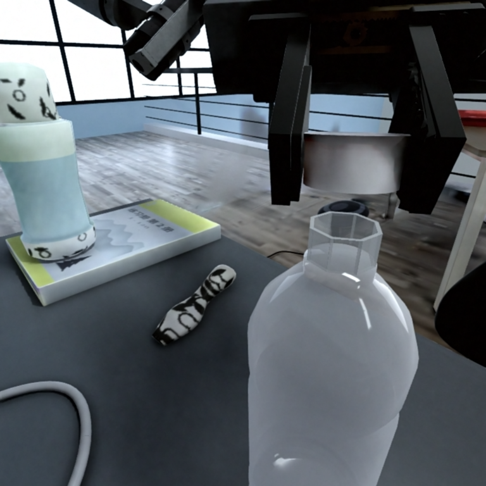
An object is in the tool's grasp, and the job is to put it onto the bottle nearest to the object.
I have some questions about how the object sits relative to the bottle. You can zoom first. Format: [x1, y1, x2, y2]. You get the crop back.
[290, 110, 450, 270]
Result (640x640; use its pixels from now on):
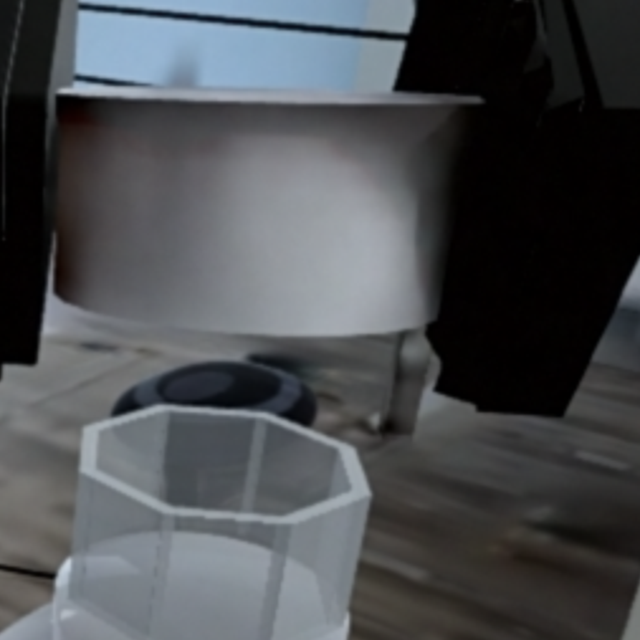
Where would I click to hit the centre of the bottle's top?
(219, 459)
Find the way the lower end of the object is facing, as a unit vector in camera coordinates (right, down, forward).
[-0.01, 0.94, 0.35]
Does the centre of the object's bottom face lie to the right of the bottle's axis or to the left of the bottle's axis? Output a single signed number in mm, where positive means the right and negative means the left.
0
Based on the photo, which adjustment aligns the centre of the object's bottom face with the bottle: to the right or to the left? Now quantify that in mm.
0 mm
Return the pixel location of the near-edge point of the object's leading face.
(232, 333)
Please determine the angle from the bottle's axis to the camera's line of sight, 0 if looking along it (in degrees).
67°
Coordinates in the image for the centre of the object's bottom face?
(238, 297)
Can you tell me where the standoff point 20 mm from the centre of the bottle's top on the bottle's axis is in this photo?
(251, 240)
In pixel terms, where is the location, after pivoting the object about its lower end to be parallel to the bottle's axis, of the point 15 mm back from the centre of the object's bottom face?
(265, 116)
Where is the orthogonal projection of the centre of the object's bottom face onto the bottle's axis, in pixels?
(243, 298)
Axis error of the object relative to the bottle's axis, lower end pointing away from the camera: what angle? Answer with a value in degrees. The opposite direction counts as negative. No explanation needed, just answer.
-7
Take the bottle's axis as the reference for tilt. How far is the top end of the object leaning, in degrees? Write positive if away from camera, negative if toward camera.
+7°
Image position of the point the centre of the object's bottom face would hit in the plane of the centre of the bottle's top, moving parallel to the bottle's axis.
(215, 458)
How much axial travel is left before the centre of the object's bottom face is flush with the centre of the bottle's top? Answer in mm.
15 mm
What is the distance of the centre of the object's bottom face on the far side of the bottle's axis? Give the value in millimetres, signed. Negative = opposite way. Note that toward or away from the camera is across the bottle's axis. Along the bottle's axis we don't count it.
0
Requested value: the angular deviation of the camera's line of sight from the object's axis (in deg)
80°
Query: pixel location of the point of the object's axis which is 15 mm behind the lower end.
(261, 113)
